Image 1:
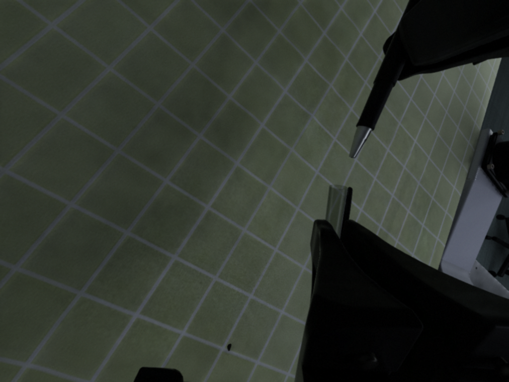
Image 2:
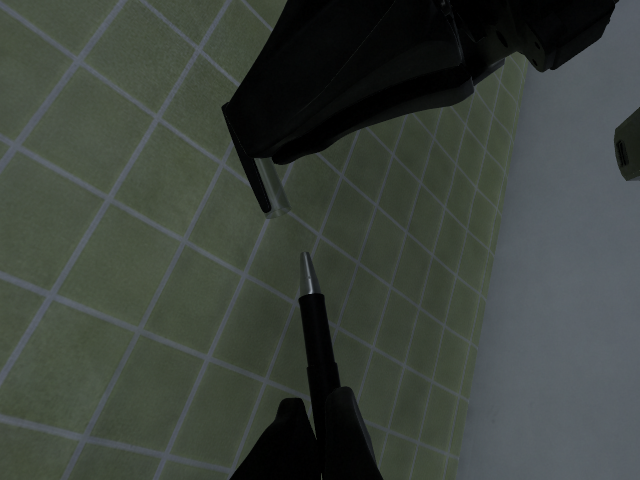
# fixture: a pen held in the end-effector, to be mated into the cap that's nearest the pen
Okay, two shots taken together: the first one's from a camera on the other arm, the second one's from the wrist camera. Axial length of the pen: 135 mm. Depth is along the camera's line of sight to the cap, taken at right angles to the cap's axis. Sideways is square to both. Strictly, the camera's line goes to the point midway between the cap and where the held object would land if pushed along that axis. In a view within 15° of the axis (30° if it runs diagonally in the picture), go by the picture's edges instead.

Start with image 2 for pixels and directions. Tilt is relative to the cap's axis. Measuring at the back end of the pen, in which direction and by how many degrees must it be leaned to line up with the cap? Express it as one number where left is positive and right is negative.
-12°
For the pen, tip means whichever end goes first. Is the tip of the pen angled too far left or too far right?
Too far right
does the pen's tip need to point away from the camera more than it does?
no
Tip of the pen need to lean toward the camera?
Yes
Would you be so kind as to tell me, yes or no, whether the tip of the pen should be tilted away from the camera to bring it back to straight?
No
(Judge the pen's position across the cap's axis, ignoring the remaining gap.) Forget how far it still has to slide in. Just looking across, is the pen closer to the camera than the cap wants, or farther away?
closer
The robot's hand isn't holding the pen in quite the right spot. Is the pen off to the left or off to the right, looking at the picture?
It's off to the right.
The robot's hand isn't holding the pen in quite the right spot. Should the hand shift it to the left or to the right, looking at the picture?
It should shift it to the left.
